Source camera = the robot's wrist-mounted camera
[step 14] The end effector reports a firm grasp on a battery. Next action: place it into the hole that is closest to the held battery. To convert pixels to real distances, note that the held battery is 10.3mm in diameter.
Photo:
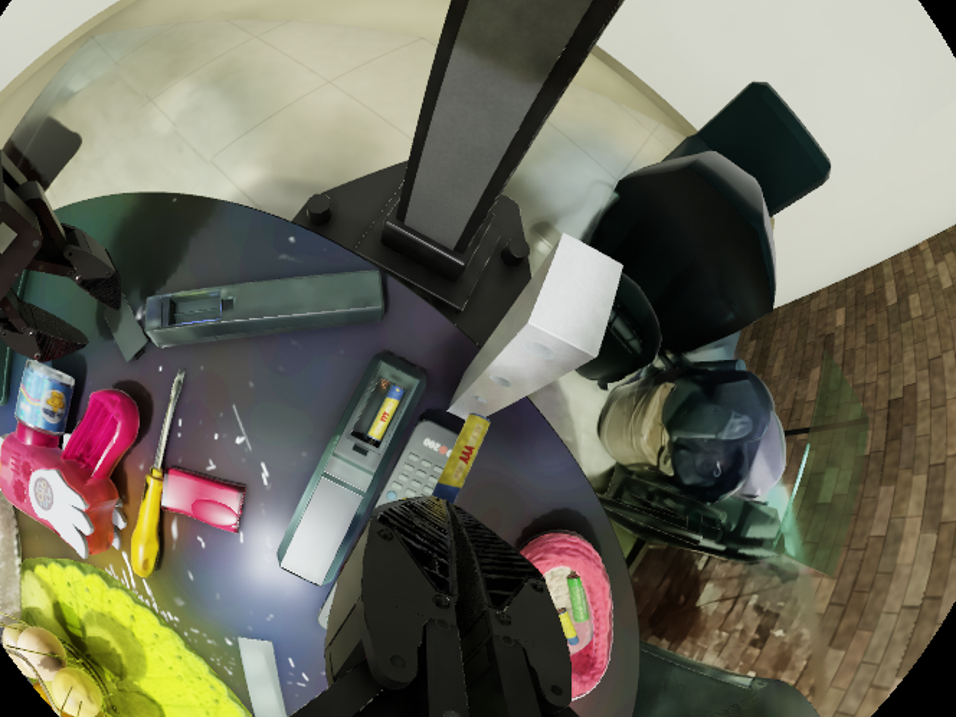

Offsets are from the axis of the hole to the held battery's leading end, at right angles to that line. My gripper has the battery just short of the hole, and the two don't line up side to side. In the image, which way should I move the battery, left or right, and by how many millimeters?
Right, 2.1 mm

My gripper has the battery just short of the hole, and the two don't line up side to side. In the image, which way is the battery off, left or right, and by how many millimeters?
Left, 2.1 mm

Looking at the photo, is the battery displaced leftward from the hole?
Yes
